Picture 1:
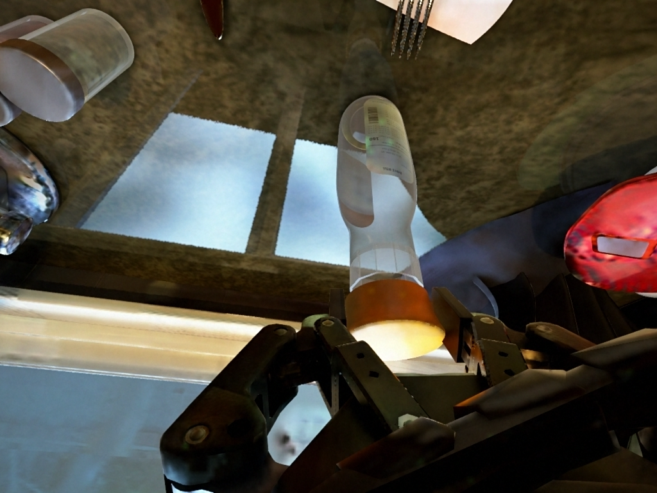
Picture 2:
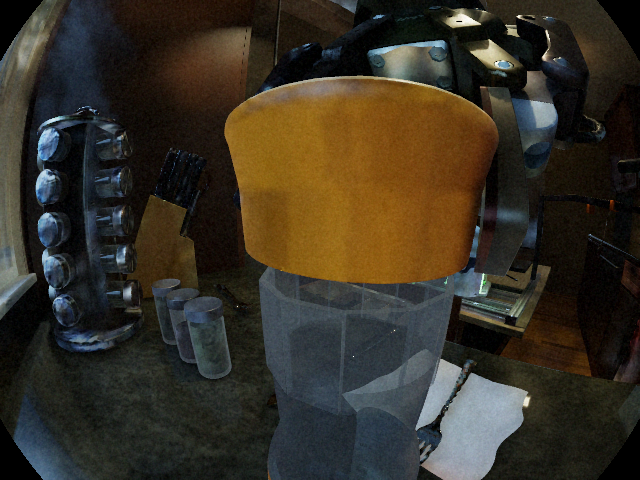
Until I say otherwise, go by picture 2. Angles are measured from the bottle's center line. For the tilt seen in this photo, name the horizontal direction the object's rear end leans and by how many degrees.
Right, 2°

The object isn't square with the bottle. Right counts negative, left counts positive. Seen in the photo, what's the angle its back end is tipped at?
-2°

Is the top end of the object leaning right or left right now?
Right

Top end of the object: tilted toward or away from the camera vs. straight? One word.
toward
